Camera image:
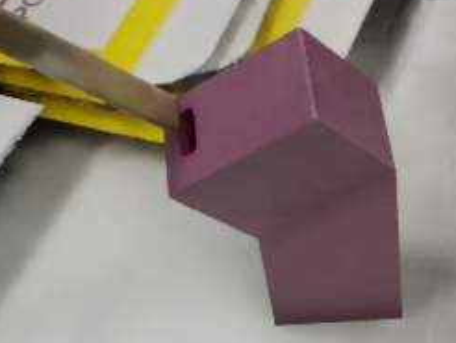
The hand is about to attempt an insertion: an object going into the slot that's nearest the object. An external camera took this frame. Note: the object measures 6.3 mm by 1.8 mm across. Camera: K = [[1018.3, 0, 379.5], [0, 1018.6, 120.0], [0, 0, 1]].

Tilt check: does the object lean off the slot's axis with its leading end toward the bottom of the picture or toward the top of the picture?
up
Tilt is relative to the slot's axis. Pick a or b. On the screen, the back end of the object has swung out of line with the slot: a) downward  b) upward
a
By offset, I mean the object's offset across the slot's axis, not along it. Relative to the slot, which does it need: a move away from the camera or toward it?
toward
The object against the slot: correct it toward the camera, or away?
toward the camera
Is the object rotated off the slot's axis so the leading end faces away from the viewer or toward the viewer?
away
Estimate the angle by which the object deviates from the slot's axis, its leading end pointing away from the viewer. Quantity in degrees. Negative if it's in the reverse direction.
2.2
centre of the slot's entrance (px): [187, 132]
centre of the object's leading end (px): [172, 114]
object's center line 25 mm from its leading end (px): [34, 46]
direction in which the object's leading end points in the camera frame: [0.53, 0.34, 0.78]
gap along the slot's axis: 0.7 mm
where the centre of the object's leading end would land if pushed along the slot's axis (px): [175, 116]
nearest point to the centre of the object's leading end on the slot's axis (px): [183, 130]
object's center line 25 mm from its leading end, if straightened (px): [34, 37]
